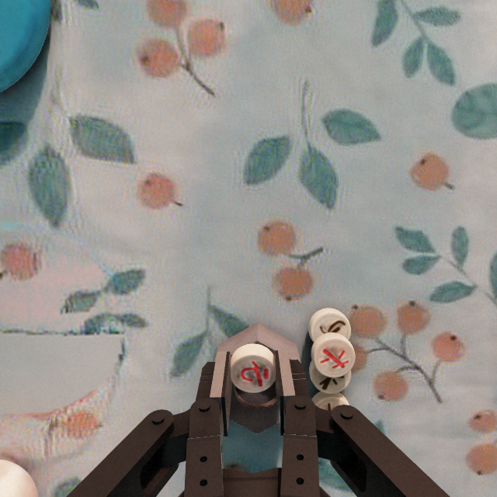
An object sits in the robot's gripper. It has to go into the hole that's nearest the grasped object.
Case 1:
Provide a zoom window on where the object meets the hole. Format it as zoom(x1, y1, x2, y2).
zoom(160, 240, 360, 440)
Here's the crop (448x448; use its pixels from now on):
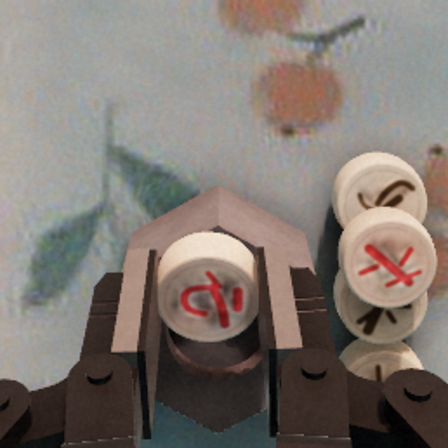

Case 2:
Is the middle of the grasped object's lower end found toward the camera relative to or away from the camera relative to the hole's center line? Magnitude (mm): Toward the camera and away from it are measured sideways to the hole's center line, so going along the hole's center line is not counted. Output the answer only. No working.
toward, 17.3 mm

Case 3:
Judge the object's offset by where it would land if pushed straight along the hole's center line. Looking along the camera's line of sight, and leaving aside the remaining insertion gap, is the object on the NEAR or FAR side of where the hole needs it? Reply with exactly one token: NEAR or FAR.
NEAR

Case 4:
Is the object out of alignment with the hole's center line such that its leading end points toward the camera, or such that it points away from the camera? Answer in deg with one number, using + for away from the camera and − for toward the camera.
-12
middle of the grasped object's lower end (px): [208, 273]
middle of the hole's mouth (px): [218, 331]
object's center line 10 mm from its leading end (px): [208, 300]
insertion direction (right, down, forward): [0.02, -0.13, 0.99]
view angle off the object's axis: 36°
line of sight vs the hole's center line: 27°
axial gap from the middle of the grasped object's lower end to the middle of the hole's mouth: 5.1 mm
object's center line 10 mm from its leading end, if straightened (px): [207, 292]
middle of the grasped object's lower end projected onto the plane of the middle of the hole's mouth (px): [208, 265]
